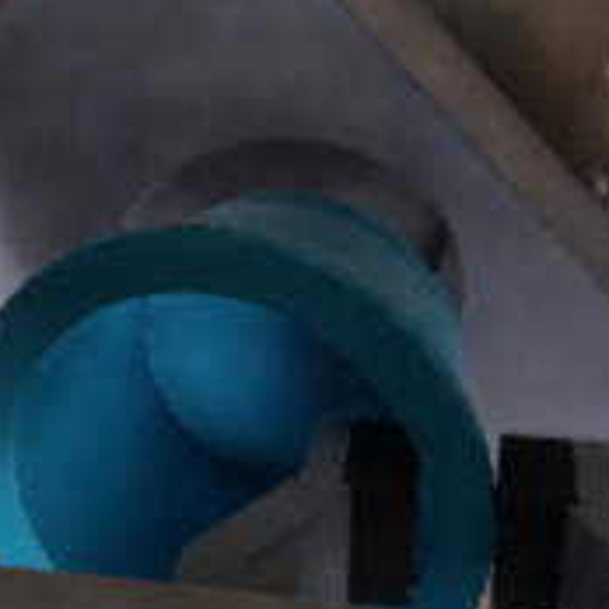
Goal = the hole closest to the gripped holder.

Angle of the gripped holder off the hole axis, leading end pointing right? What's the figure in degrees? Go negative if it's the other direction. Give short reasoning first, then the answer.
Leading end at x=297, y=347
30 mm back along its center line: x=240, y=444
If it were straight, that would be at x=294, y=476
The difference has a component of 54.4 px left
At about 7.01 px/mm, that's 54.4 / 7.01 = 7.8 mm
Its rear end leans asin(7.8 / 30) = 15° that way, so its leading end points right
So: 15
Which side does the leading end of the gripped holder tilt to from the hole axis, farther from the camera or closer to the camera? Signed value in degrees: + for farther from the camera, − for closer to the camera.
9
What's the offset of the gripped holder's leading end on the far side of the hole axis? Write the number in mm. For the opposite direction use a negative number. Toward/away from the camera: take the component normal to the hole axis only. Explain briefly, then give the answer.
Leading end at x=297, y=347, hole at x=284, y=296
Gap along the axis ≈ 21.8 mm
Pushed straight in, it lands at x=298, y=272
Its miss has a component of 24.2 px closer to the camera
Scale that way ≈ 4.6 px/mm
Offset = 24.2 / 4.6 = 5.3 mm
So: -5.3
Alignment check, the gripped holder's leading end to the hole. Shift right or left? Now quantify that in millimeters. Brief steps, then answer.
Leading end at x=297, y=347, hole at x=284, y=296
Gap along the axis ≈ 21.8 mm
Pushed straight in, it lands at x=298, y=272
Its miss has a component of 12.8 px right
Scale that way ≈ 5.56 px/mm
Offset = 12.8 / 5.56 = 2.3 mm
So: 2.3 mm left
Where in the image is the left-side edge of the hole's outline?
x=104, y=291
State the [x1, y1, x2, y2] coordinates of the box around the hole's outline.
[104, 137, 464, 434]
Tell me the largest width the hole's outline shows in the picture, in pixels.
359
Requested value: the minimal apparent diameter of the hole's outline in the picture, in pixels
296
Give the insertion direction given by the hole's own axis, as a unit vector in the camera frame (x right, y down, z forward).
[-0.01, -0.47, 0.89]
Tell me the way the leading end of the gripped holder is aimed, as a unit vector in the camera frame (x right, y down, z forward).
[0.25, -0.30, 0.92]
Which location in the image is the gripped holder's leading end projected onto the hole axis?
x=282, y=372
